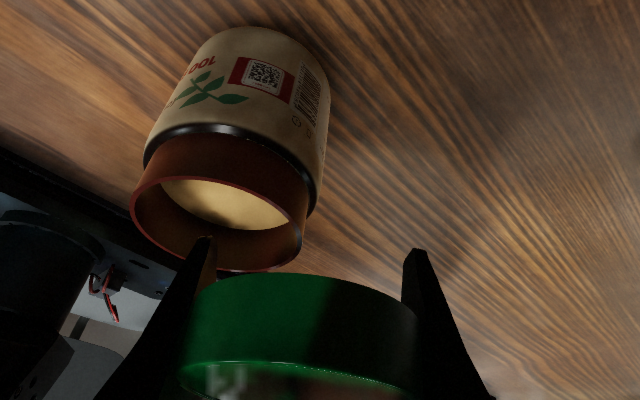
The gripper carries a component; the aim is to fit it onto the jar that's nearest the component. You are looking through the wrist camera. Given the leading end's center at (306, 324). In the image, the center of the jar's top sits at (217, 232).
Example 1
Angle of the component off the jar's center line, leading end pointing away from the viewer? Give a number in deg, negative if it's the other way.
1
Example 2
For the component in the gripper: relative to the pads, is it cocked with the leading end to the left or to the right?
Right
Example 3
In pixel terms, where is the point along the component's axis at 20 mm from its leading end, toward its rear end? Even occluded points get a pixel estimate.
(297, 397)
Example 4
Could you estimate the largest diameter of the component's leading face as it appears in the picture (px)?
226 px
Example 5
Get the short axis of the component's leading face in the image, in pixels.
83 px
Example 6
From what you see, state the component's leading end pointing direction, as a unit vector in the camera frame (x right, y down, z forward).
[0.10, -0.78, 0.62]
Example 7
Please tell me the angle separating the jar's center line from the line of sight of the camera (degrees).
60°
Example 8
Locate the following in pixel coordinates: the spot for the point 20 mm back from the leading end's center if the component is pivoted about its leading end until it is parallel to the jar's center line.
(297, 397)
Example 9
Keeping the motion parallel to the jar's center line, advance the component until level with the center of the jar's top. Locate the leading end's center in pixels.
(316, 247)
